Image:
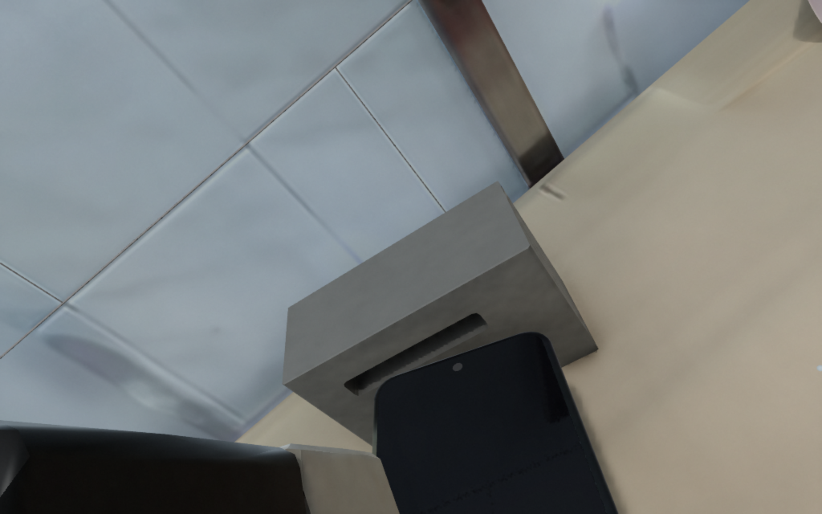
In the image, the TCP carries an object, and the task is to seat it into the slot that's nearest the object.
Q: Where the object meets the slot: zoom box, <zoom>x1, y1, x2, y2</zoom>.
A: <zoom>160, 4, 670, 514</zoom>
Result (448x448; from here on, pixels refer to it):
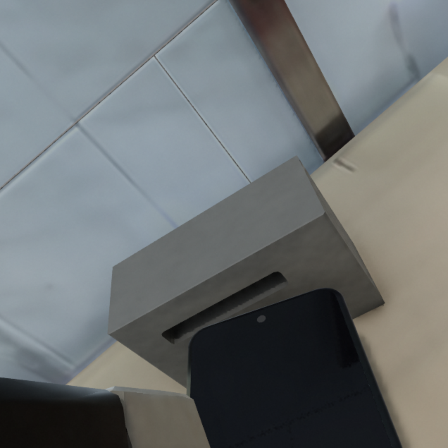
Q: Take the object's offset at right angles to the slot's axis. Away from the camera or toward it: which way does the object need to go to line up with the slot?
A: away
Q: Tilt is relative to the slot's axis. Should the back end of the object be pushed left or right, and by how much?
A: Right, 4°
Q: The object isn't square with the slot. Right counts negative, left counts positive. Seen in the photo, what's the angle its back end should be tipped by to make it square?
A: -4°
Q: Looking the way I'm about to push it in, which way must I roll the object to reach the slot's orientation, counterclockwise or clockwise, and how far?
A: Counterclockwise, 11°.
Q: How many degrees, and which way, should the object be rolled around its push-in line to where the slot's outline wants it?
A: 11° counterclockwise.
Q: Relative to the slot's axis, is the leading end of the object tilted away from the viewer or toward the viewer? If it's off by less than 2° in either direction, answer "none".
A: Away
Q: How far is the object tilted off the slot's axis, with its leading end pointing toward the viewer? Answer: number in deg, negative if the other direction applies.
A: -8
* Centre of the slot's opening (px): (223, 309)
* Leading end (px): (264, 315)
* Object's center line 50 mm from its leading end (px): (278, 403)
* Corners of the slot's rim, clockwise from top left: (159, 333), (278, 269), (290, 284), (174, 345)
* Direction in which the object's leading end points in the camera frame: [-0.03, -0.52, 0.85]
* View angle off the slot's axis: 50°
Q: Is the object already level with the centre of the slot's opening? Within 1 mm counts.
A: No
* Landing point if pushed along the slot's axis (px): (255, 280)
